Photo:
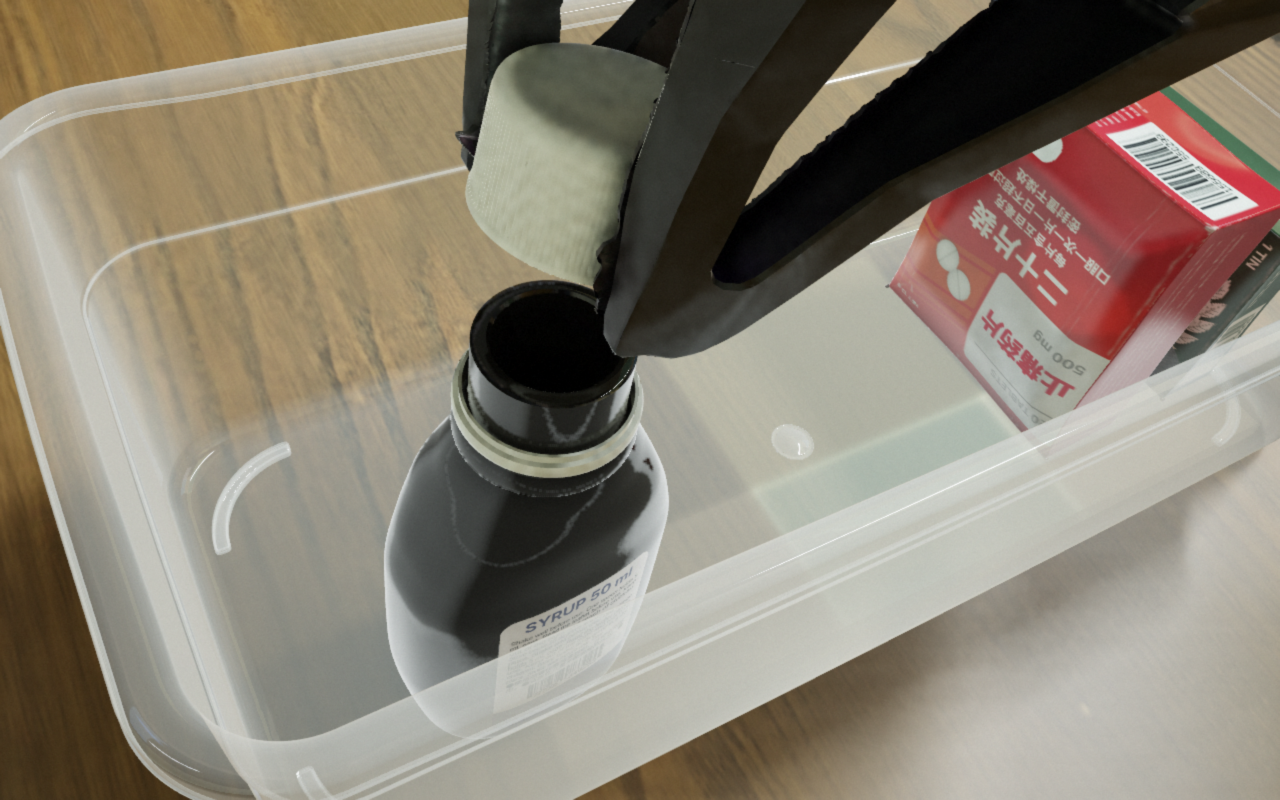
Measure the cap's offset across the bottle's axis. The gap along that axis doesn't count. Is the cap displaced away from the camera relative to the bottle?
No
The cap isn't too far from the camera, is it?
No, it isn't.
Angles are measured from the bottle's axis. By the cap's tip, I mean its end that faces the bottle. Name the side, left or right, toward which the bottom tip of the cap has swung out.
left
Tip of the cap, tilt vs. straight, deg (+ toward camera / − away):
11°
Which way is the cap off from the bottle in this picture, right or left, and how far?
Right, 1.7 mm
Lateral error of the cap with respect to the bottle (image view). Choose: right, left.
Right
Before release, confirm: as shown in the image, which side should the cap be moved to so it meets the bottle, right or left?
Left
